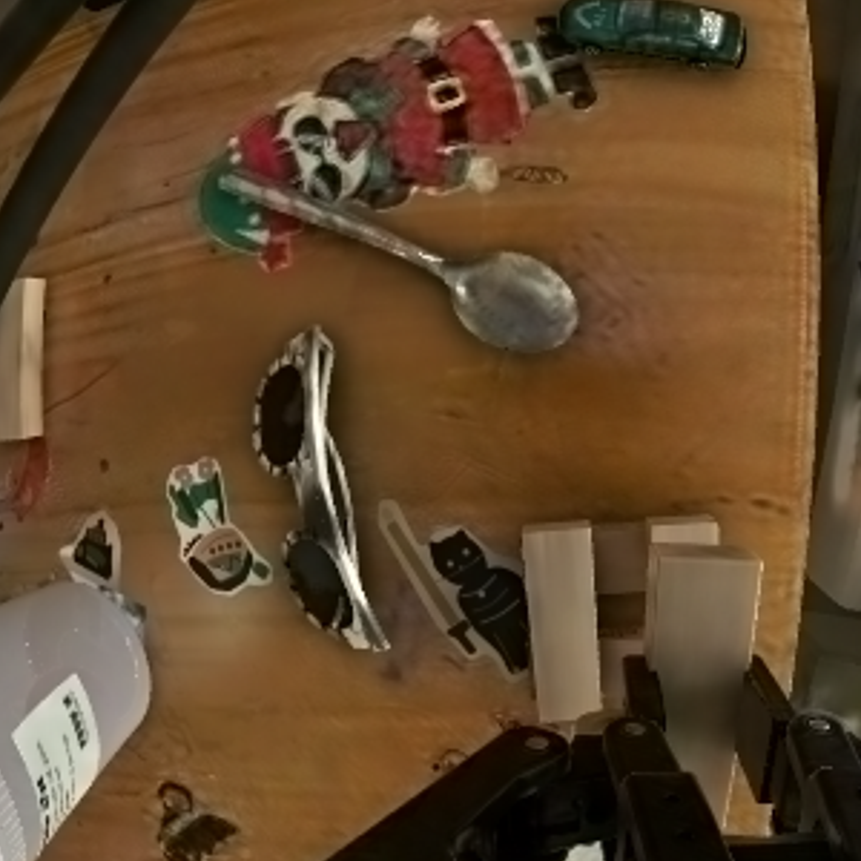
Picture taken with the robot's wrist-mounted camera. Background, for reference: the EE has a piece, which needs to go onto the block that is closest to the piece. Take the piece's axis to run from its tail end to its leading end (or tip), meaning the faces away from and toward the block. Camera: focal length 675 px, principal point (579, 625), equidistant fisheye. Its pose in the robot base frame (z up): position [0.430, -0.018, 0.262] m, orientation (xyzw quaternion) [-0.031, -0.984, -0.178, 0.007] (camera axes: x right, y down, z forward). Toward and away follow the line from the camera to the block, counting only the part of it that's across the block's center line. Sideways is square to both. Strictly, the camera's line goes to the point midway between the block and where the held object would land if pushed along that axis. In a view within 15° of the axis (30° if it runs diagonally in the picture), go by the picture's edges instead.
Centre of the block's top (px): (685, 623)
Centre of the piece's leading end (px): (686, 683)
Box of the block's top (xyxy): [649, 521, 719, 715]
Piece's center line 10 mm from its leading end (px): (692, 700)
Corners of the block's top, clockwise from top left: (649, 524), (719, 521), (716, 710), (653, 715)
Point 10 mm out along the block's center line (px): (690, 632)
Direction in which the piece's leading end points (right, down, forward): [-0.01, -0.36, 0.93]
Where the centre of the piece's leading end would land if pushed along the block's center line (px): (651, 595)
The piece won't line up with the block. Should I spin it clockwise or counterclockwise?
Spin it 5° counterclockwise.
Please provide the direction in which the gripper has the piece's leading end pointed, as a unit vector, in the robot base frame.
[-0.01, -0.01, -1.00]
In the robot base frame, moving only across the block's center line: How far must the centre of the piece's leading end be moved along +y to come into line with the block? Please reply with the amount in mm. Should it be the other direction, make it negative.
11.5
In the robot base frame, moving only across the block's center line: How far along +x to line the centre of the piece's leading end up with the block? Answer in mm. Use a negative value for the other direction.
-12.5
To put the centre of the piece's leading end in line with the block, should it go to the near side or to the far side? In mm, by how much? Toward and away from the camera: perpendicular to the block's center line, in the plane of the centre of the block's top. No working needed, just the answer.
Far side, 15.4 mm
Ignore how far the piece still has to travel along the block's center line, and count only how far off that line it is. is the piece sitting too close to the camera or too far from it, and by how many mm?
too close to the camera, 15.4 mm
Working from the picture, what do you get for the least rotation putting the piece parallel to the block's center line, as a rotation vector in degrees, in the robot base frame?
[1, -1, 0]
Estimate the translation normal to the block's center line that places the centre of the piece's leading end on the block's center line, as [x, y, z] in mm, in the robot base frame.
[-12.5, 11.5, 0.0]
